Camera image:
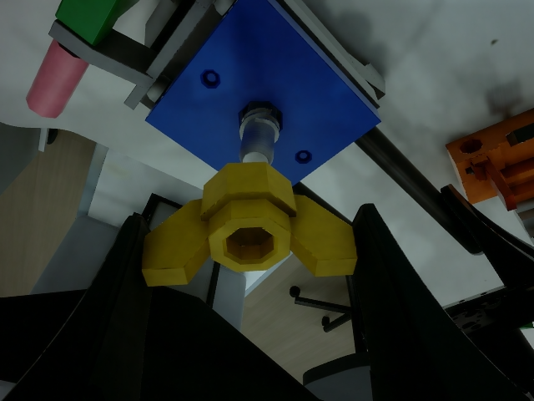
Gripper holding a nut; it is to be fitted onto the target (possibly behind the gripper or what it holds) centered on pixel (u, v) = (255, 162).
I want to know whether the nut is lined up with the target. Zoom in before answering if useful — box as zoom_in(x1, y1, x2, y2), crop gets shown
zoom_in(130, 90, 350, 310)
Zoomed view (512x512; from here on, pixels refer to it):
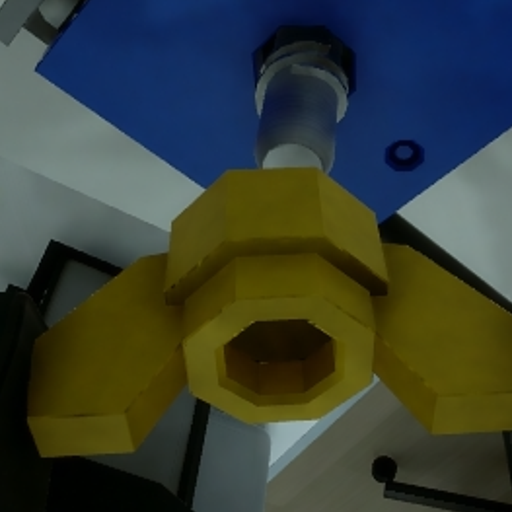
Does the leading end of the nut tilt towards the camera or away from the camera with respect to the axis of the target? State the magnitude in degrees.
4° away
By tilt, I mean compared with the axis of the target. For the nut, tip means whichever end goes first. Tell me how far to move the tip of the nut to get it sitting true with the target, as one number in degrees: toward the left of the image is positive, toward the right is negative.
-7°
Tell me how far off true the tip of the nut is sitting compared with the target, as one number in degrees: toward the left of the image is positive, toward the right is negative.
7°
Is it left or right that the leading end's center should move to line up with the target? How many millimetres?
1.1 mm right
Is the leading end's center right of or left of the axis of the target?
Left
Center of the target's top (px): [292, 168]
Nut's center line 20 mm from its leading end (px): [279, 330]
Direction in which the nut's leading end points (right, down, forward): [-0.07, -0.66, 0.75]
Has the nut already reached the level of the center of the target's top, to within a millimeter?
No
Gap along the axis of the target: 23.2 mm
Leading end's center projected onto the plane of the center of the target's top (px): [286, 165]
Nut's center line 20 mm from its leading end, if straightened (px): [262, 335]
